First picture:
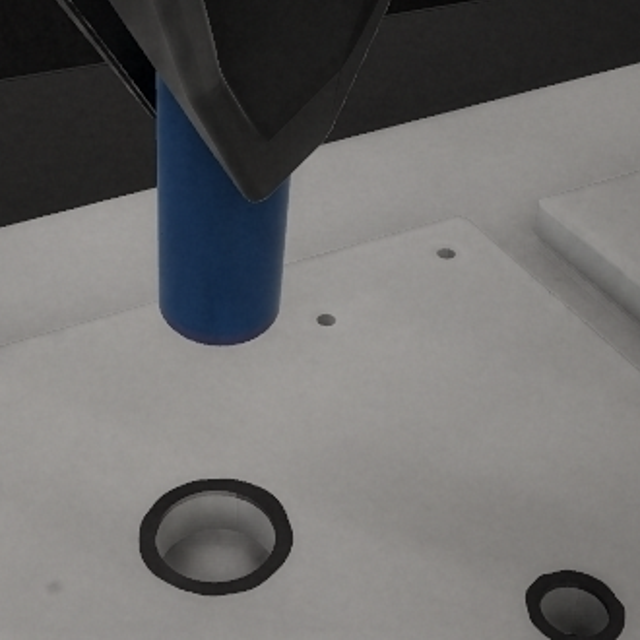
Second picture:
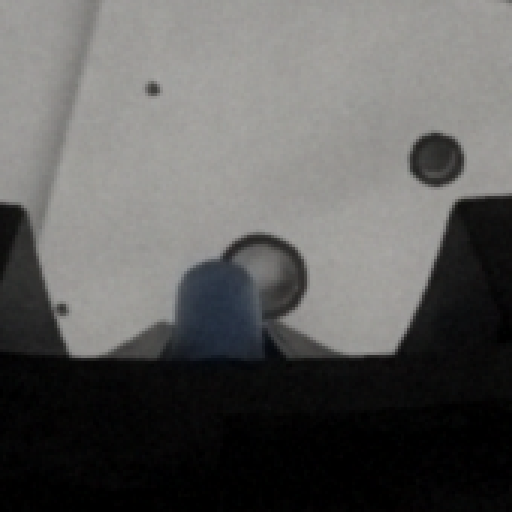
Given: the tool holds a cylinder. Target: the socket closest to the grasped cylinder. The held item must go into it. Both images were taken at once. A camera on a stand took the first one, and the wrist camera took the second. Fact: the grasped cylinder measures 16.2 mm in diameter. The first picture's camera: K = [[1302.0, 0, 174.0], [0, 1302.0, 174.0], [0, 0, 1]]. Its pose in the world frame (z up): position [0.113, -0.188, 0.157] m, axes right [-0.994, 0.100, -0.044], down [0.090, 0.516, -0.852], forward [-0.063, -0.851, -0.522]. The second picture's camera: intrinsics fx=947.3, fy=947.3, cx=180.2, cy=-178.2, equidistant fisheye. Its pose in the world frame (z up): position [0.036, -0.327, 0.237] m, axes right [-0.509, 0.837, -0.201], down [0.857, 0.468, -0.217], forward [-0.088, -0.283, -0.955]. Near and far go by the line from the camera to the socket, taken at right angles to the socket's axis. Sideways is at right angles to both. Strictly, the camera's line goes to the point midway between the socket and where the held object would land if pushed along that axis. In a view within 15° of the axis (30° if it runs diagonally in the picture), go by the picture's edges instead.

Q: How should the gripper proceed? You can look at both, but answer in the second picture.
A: Swing the cylinder's rear end 11° left, pivoting on its leading end. Shift the cylinder 0.0067 m right and 0.0029 m farther from the camera. Then guide it straight in.
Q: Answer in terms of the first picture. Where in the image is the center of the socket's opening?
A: (215, 534)
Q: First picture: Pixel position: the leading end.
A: (219, 302)
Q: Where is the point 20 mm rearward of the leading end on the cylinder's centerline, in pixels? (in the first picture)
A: (223, 191)
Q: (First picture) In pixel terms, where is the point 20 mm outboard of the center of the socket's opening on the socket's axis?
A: (211, 429)
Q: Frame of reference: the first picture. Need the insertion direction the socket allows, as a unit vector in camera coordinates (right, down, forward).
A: [0.04, 0.85, 0.52]
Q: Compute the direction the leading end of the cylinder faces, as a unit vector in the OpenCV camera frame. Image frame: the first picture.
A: [0.00, 0.74, 0.67]
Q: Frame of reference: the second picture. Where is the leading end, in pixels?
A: (217, 295)
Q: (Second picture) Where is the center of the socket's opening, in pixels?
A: (261, 278)
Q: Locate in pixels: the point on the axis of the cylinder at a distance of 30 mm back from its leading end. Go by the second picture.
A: (218, 353)
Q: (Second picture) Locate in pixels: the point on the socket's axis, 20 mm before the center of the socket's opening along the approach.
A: (250, 301)
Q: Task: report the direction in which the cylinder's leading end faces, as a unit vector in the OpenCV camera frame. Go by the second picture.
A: [0.03, 0.15, 0.99]
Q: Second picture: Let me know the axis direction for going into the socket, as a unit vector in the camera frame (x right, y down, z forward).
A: [0.20, 0.22, 0.96]
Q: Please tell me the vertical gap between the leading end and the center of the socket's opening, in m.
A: 0.0359 m
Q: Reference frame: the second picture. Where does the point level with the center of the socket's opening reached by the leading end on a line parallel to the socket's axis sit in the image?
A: (242, 255)
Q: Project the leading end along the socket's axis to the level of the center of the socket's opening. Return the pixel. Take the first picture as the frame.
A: (225, 497)
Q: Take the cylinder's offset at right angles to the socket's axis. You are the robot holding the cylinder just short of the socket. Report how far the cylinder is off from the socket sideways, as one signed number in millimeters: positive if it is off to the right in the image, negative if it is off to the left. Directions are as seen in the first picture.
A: +1.7 mm
